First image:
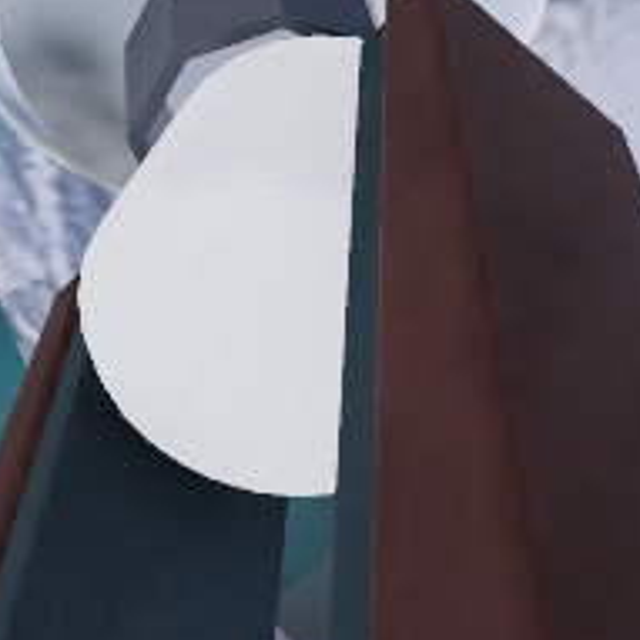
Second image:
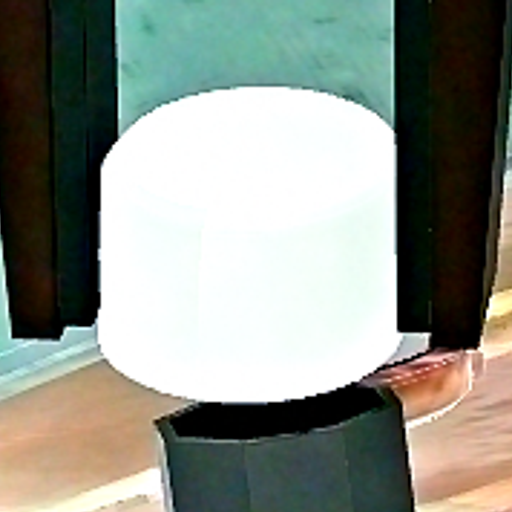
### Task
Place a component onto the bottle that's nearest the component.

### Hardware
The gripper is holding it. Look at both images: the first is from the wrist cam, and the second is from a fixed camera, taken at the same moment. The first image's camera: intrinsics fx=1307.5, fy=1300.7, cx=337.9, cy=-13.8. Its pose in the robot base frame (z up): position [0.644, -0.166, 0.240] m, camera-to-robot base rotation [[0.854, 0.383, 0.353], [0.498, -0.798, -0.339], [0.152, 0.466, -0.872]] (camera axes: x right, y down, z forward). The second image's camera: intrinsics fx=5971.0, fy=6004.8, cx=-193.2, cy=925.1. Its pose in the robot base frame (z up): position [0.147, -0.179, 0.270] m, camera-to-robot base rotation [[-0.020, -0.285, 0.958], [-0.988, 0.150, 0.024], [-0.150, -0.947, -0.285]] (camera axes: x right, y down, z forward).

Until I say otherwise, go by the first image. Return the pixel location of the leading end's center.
(336,196)

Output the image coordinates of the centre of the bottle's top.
(272,135)

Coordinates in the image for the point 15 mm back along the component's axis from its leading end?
(304,315)

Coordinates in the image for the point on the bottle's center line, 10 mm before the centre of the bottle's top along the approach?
(287,210)

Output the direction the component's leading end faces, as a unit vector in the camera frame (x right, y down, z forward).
[0.14, -0.40, 0.91]

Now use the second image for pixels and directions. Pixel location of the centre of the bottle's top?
(274,412)

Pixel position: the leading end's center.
(250,329)

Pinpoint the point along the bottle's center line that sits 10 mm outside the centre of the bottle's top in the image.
(260,304)

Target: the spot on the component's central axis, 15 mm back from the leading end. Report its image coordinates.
(247,181)

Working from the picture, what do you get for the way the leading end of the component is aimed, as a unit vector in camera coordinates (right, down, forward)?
[0.06, 0.83, 0.55]

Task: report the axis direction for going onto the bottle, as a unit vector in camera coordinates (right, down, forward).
[0.15, 0.95, 0.29]

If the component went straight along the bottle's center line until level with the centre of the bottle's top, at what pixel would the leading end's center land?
(260,404)

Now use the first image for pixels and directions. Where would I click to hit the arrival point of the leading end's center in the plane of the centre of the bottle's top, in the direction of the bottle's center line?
(323,145)

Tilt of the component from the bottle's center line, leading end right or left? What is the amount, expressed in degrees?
Right, 16°

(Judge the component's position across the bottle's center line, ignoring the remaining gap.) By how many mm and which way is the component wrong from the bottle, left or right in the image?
3.9 mm right

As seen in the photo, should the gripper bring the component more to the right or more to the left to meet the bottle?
It should bring it more to the left.

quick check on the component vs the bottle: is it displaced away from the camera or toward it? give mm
away from the camera, 2.0 mm

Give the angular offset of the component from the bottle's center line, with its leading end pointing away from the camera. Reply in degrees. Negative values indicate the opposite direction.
+7

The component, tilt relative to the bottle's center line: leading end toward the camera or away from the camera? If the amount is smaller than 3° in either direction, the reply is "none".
Away
